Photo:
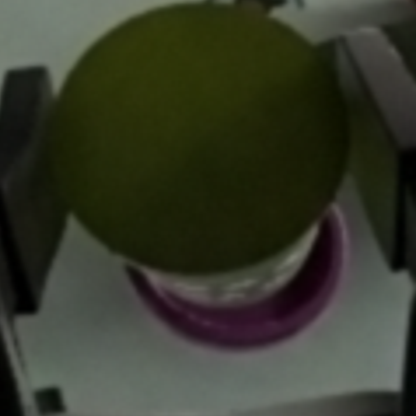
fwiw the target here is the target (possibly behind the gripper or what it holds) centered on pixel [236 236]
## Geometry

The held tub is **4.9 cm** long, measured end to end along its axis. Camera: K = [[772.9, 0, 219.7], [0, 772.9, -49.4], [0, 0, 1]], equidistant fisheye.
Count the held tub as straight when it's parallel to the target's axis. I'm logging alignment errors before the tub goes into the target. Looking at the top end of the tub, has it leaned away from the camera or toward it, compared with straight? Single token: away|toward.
toward
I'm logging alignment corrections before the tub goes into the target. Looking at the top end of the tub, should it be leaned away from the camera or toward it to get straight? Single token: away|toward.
away
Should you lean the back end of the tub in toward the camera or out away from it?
away
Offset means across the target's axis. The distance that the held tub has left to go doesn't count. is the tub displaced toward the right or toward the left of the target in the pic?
toward the left
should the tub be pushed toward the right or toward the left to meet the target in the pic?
toward the right
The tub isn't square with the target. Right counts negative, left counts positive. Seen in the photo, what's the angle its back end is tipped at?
6°
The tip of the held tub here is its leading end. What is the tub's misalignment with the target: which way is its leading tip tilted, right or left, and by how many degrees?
Right, 6 degrees
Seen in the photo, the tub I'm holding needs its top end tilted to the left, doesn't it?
No
